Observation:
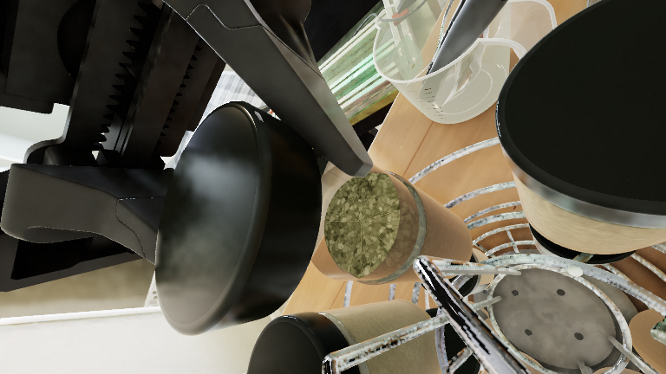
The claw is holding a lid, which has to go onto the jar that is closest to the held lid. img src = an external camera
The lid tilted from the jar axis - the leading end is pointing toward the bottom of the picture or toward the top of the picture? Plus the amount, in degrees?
Up, 4 degrees
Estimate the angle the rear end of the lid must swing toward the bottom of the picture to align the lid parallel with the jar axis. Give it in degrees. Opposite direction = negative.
-4
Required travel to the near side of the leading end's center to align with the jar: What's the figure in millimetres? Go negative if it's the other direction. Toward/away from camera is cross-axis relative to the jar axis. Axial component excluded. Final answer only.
1.2
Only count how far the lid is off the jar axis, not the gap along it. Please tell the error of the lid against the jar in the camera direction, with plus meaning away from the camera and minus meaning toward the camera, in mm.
+1.2 mm
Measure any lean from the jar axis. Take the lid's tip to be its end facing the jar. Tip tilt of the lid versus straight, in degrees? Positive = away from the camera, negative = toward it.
+4°
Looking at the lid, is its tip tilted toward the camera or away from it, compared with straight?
away
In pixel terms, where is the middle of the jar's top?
x=361, y=221
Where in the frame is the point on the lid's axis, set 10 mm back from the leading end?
x=208, y=206
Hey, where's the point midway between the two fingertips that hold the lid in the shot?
x=311, y=241
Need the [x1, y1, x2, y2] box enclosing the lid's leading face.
[207, 124, 323, 319]
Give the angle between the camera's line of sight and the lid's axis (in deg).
59 degrees
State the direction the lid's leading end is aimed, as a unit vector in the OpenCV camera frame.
[0.62, 0.22, 0.75]
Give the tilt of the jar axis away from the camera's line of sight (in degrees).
36 degrees
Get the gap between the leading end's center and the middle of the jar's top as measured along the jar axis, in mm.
41.8 mm
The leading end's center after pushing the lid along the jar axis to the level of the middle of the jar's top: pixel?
x=355, y=235
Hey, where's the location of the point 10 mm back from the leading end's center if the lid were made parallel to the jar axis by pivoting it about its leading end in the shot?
x=207, y=203
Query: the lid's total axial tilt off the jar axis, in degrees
5 degrees
